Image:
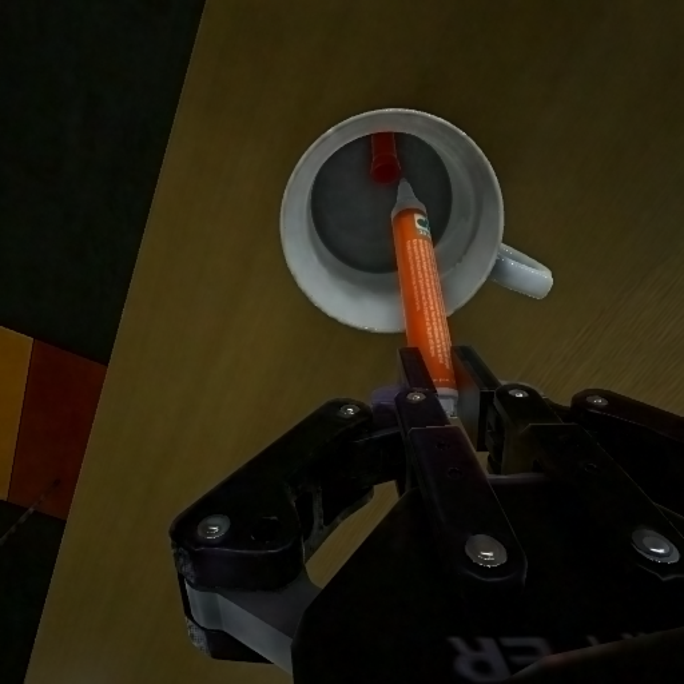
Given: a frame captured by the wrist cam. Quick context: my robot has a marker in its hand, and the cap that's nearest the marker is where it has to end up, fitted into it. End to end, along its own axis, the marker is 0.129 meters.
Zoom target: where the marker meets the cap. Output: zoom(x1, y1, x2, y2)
zoom(350, 130, 490, 270)
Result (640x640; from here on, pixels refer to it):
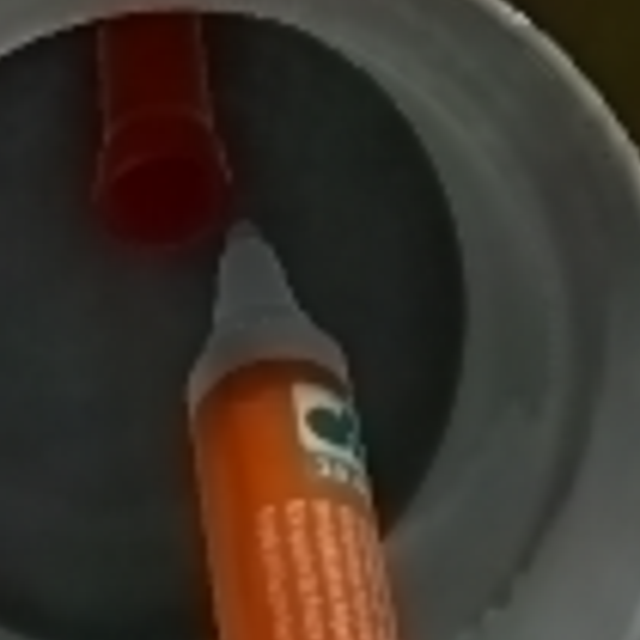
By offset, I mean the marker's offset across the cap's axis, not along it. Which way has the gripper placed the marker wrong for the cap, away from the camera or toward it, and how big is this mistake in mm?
Toward the camera, 2 mm.
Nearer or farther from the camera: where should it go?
farther
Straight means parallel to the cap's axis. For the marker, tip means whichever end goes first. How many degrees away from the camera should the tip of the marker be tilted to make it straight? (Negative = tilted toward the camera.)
-9°
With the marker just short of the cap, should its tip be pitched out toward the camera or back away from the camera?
Out toward the camera
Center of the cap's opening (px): (163, 200)
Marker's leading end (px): (242, 231)
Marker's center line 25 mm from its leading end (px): (266, 384)
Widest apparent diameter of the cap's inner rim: 112 px
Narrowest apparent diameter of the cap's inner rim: 83 px
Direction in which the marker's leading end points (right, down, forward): [-0.03, -0.83, 0.55]
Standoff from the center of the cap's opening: 9 mm
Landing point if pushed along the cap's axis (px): (236, 173)
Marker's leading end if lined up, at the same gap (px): (168, 257)
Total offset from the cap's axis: 9 mm
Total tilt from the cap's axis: 9°
